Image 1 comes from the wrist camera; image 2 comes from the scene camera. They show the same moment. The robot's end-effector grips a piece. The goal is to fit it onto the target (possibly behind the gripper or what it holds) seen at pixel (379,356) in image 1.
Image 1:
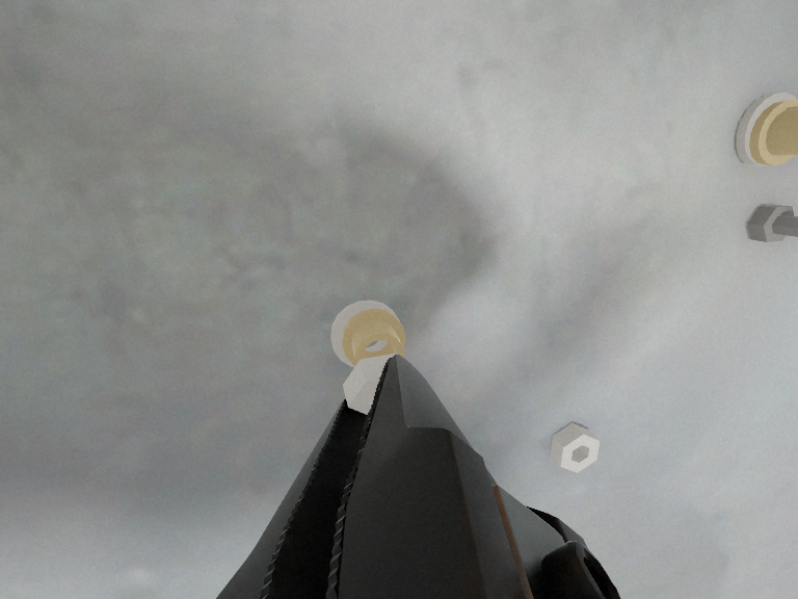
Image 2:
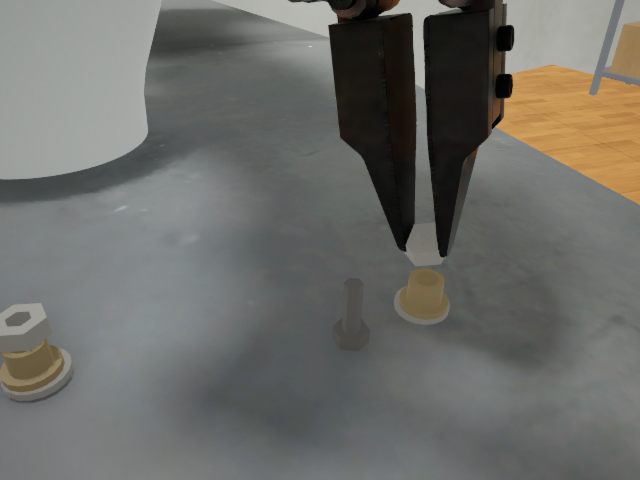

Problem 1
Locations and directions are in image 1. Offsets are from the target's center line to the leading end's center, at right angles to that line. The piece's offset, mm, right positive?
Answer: -1.6 mm
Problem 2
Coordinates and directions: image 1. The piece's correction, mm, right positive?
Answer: 1.6 mm
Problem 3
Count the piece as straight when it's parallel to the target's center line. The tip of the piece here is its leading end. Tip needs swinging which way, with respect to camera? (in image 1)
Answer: Away from the camera.
